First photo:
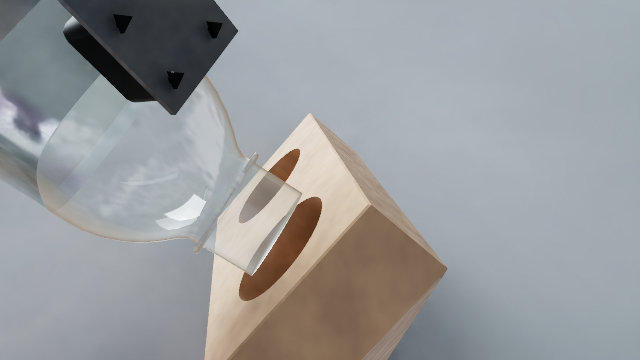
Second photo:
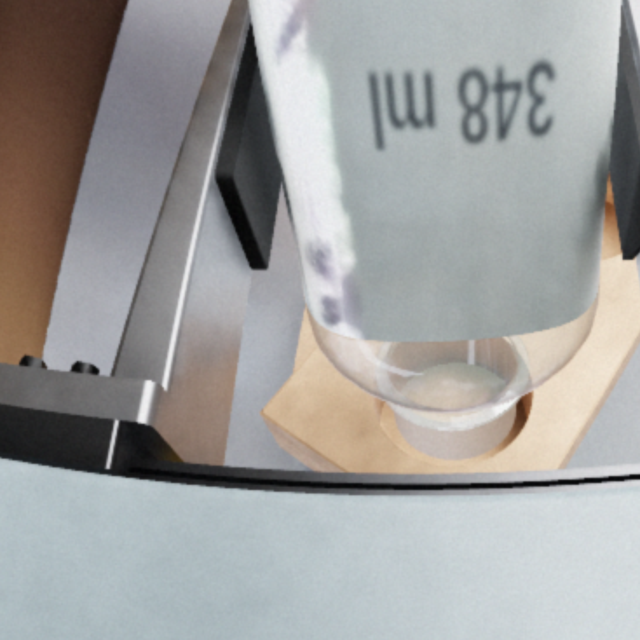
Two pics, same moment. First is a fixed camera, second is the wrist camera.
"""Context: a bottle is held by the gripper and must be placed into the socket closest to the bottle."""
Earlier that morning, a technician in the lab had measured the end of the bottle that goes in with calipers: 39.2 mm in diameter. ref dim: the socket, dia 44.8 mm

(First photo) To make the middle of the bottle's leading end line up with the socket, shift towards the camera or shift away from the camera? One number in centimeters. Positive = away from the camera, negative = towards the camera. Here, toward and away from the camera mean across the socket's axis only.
0.70

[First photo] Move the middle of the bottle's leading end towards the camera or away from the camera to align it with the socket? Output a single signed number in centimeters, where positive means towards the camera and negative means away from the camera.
-0.70

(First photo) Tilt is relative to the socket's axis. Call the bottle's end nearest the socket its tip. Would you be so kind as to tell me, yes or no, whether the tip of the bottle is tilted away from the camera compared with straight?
No

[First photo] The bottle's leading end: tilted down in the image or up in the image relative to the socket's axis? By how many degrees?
6.0° up

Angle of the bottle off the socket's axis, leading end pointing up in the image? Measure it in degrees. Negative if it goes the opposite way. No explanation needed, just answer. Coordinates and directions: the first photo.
6.0
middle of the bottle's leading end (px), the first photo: [277, 233]
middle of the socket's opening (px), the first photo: [279, 247]
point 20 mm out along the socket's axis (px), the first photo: [235, 213]
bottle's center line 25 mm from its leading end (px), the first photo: [214, 195]
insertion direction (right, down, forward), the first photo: [0.74, 0.61, 0.28]
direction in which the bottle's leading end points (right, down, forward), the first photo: [0.85, 0.53, 0.07]
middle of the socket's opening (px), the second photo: [452, 391]
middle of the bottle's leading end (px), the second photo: [455, 409]
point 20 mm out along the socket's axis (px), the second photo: [452, 365]
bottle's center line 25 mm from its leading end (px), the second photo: [451, 355]
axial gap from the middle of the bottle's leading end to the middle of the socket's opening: 0.57 cm
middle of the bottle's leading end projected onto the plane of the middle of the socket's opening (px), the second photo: [455, 416]
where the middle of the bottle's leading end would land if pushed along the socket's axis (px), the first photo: [289, 243]

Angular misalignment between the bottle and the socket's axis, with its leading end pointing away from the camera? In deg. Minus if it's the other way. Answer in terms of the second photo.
-14.3

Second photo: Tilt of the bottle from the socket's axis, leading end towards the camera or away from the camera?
towards
